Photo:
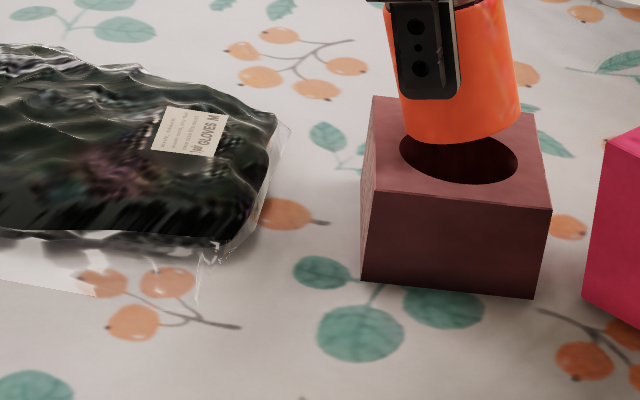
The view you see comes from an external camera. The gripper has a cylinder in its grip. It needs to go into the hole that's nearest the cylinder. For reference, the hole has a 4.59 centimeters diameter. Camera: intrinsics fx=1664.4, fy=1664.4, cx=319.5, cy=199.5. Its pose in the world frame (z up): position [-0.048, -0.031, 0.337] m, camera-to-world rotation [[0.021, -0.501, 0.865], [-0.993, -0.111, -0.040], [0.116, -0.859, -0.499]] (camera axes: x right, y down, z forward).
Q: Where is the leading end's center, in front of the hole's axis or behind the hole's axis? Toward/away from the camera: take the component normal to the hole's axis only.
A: behind
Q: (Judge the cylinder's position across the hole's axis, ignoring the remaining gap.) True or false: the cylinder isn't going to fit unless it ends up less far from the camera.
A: True
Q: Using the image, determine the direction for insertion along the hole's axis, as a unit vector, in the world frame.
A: [0.00, 0.00, -1.00]
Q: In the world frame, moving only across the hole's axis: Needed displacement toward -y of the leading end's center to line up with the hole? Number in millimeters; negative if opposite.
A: -1.0
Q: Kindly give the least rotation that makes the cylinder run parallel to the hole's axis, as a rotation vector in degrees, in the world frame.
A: [18, -6, 0]
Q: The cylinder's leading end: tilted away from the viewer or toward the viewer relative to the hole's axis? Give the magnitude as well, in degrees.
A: toward, 3°
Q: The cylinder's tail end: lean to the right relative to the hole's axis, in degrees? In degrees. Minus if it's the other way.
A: -19
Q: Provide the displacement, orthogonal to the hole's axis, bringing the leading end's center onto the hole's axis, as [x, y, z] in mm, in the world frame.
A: [-10.6, 1.0, 0.0]
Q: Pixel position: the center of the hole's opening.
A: [458, 155]
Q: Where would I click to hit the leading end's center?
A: [463, 121]
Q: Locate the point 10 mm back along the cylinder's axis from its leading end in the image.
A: [459, 97]
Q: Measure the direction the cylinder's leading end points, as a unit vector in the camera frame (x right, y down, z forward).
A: [0.20, 0.90, 0.40]
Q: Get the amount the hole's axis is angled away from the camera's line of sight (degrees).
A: 62°
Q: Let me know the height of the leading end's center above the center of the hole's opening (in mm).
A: 9.1 mm
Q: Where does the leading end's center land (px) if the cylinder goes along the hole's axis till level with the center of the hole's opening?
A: [459, 142]
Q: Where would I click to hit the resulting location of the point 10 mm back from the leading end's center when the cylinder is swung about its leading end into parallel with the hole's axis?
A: [467, 98]
